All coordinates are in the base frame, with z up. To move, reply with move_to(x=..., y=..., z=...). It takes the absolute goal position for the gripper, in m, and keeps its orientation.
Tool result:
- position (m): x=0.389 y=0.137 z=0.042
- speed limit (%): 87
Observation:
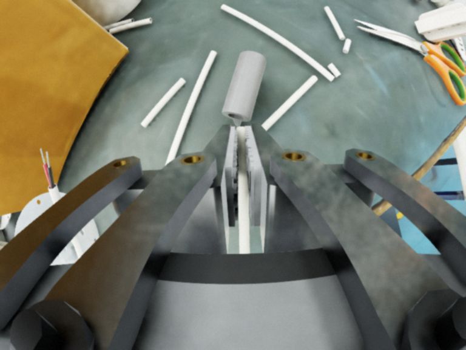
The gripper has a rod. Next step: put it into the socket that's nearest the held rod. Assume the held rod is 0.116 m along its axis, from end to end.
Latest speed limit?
87%
